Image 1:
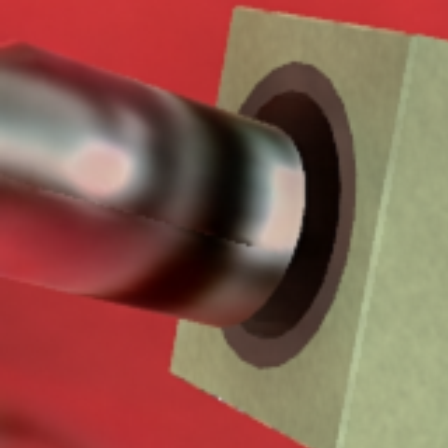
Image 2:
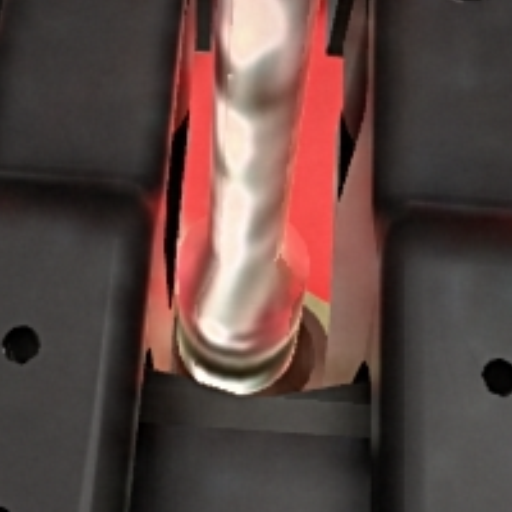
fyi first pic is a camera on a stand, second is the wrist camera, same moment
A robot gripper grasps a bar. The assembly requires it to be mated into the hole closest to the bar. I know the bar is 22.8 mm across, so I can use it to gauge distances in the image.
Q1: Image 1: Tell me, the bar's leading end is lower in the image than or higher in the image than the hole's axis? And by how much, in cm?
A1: lower, 0.16 cm

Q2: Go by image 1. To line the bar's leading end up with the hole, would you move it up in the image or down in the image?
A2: up

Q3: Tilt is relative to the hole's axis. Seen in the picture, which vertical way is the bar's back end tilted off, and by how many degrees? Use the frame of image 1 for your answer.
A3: Up, 7.5°

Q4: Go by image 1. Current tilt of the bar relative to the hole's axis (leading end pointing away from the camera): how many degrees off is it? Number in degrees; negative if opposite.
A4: 5.3

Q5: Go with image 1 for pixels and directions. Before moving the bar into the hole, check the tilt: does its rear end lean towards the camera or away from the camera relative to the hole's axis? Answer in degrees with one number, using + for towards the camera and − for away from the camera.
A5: 5.3

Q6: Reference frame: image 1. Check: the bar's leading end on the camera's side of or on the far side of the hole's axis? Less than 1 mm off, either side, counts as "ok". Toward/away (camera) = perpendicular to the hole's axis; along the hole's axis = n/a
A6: ok
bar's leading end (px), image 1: x=241, y=225
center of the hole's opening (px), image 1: x=276, y=214
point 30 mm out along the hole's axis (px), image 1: x=5, y=178
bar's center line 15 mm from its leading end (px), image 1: x=118, y=190
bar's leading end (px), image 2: x=236, y=339
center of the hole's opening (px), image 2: x=245, y=353
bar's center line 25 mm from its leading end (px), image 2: x=242, y=274
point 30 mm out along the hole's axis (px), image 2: x=241, y=257
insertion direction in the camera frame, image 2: [0.00, 0.72, 0.69]
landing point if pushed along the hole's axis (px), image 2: x=237, y=351
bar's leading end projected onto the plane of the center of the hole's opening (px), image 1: x=275, y=229
